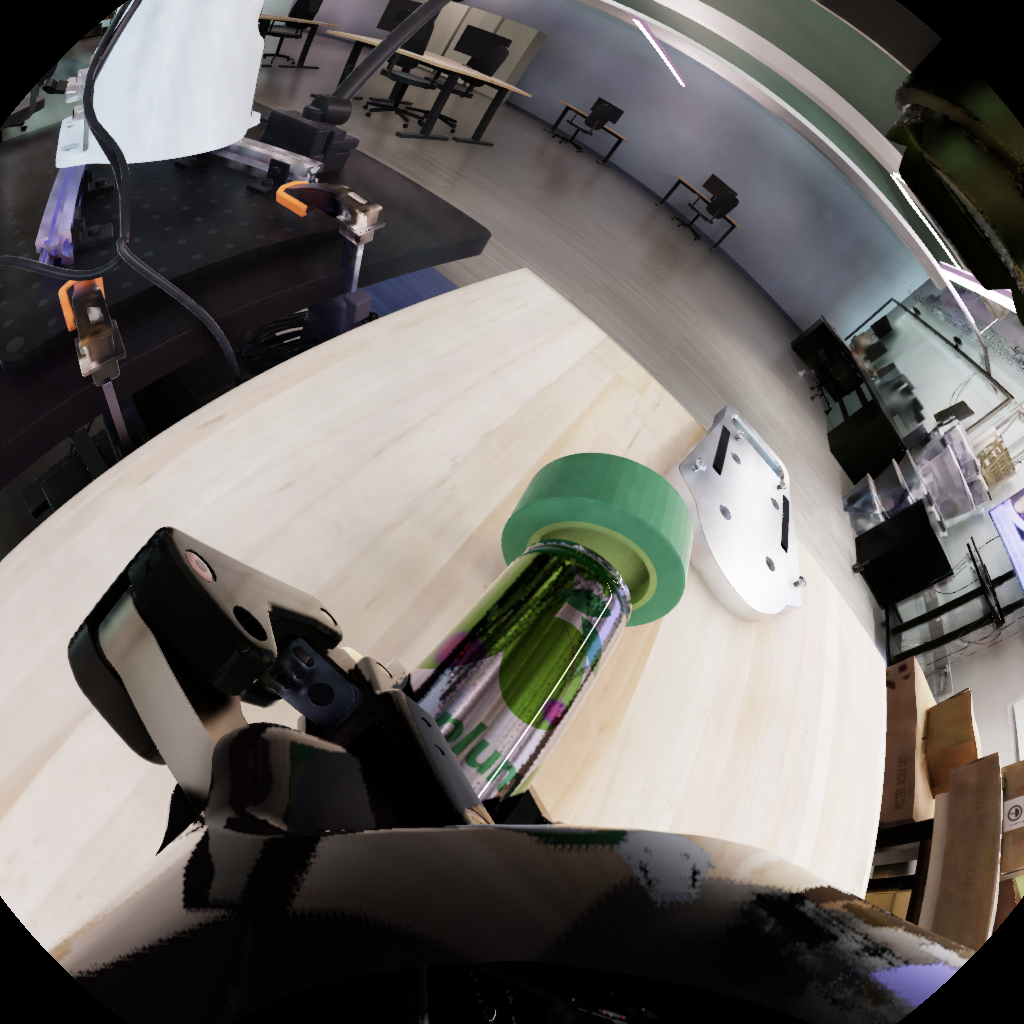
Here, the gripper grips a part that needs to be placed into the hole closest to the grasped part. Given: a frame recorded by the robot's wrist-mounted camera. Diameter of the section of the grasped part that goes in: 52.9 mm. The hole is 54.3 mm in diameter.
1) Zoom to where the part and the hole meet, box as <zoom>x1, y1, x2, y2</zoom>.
<zoom>390, 430, 820, 860</zoom>
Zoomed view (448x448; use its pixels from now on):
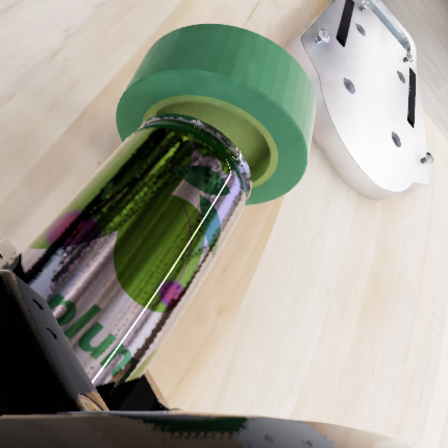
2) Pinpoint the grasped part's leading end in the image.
(191, 166)
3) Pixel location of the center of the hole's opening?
(207, 148)
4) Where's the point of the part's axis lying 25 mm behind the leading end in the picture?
(160, 210)
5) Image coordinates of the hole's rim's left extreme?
(148, 126)
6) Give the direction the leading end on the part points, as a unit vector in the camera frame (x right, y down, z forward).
[0.54, -0.52, 0.67]
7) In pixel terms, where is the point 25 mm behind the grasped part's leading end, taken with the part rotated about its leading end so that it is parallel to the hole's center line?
(170, 218)
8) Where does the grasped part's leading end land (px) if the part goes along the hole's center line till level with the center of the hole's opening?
(202, 138)
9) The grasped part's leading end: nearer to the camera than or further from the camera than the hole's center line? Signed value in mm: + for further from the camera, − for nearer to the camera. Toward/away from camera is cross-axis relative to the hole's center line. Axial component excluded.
-5
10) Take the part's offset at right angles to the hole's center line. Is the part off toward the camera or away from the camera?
toward the camera
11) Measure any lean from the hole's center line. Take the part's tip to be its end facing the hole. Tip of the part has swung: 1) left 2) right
2
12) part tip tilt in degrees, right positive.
11
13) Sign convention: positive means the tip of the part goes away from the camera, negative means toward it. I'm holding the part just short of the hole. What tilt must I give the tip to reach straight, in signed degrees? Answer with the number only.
-5
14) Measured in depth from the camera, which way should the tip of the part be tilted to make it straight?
Toward the camera
